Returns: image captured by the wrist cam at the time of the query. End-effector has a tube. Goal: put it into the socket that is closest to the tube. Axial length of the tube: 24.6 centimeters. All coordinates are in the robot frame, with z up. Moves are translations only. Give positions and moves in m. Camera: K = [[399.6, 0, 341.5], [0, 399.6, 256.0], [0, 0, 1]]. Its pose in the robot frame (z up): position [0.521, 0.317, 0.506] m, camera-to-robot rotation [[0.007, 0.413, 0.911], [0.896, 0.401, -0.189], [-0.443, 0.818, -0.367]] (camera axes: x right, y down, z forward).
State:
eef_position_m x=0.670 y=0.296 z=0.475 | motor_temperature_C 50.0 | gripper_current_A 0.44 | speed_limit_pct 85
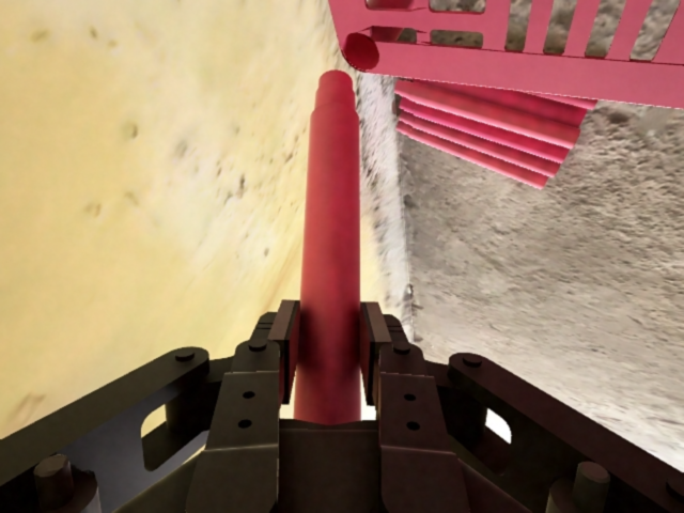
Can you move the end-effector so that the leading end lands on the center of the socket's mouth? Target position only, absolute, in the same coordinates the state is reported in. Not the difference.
x=0.665 y=0.300 z=0.454
